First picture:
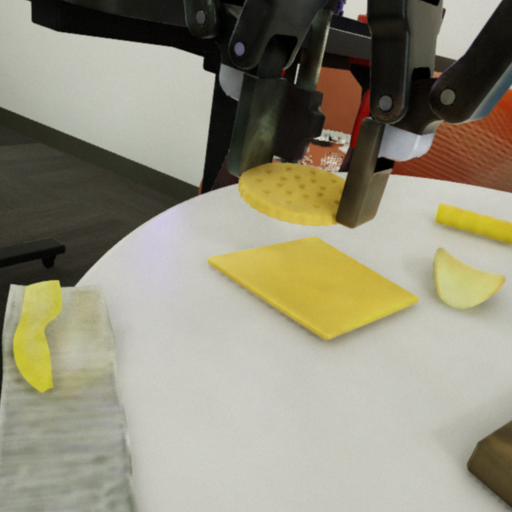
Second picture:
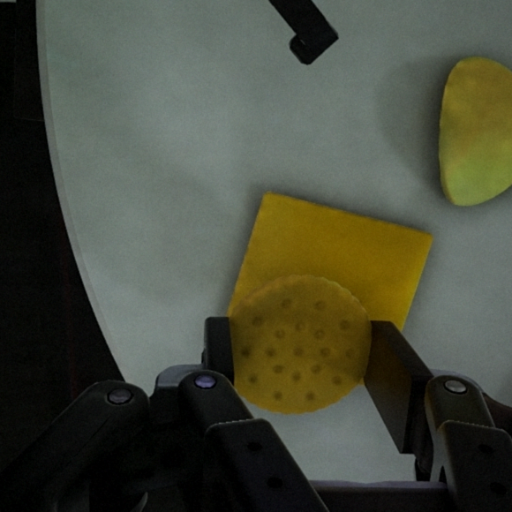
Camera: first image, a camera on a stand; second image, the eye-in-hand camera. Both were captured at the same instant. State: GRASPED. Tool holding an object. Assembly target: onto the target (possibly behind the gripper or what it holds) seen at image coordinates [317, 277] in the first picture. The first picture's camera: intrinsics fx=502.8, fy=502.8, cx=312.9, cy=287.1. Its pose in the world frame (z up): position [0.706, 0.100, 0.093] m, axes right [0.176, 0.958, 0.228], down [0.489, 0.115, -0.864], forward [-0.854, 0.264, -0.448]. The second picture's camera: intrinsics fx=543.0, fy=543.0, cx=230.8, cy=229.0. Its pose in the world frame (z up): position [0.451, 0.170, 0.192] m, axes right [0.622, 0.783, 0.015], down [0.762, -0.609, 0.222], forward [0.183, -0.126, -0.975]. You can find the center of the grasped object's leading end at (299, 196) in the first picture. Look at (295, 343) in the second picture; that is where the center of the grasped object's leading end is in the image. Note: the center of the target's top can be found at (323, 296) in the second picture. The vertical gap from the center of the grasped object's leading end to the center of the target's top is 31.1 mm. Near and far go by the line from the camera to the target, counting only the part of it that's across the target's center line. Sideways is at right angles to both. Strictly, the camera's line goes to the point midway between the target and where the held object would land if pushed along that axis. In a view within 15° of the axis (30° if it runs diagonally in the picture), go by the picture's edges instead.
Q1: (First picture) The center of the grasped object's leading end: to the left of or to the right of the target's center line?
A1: left

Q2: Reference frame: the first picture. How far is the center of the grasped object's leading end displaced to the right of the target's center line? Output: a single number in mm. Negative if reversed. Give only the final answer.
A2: -14.7

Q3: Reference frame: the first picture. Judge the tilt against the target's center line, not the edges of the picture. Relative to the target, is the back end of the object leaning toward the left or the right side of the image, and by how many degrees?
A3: Toward the left side, 1.8 degrees

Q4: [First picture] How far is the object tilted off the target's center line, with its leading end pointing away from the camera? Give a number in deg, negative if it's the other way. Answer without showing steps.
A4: 7.3

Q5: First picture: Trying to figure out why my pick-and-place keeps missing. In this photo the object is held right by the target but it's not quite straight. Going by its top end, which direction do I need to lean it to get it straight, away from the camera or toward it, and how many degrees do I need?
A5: Away from the camera, 7.3°

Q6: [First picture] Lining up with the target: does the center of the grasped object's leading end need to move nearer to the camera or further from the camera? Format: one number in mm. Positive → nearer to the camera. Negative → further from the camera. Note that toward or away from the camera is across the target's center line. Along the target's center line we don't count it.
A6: 1.6

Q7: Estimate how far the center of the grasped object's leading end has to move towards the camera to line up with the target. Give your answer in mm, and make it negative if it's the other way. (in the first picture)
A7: 1.6

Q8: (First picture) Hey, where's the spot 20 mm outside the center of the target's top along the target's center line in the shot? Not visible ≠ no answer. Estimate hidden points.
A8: (329, 233)

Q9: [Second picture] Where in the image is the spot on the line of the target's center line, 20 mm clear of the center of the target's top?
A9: (334, 316)

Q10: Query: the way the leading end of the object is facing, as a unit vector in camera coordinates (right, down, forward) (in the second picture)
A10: [-0.04, -0.35, 0.94]

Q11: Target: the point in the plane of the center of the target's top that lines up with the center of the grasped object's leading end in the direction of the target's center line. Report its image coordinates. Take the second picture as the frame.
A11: (284, 307)

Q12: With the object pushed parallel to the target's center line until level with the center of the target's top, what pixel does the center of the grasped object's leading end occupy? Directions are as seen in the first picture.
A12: (283, 267)
